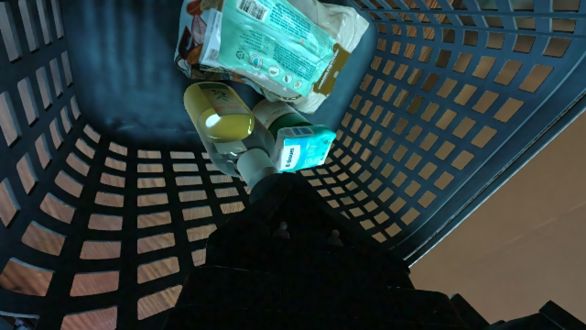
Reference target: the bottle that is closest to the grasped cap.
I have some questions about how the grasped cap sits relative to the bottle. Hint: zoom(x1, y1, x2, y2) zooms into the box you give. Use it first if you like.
zoom(220, 150, 320, 250)
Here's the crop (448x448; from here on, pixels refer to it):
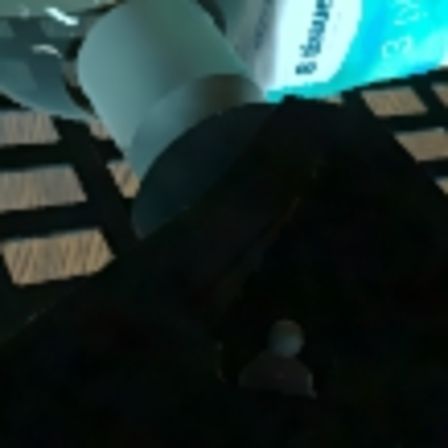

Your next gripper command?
Shift the grasped cap 5 mm away from the camera. Then push it straight on.
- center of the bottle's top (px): (203, 137)
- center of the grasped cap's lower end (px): (227, 181)
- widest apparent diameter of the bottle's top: 152 px
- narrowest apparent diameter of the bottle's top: 96 px
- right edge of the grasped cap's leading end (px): (310, 124)
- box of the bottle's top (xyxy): [131, 76, 270, 194]
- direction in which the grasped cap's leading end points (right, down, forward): [-0.52, -0.59, 0.62]
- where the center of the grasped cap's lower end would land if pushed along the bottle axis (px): (189, 124)
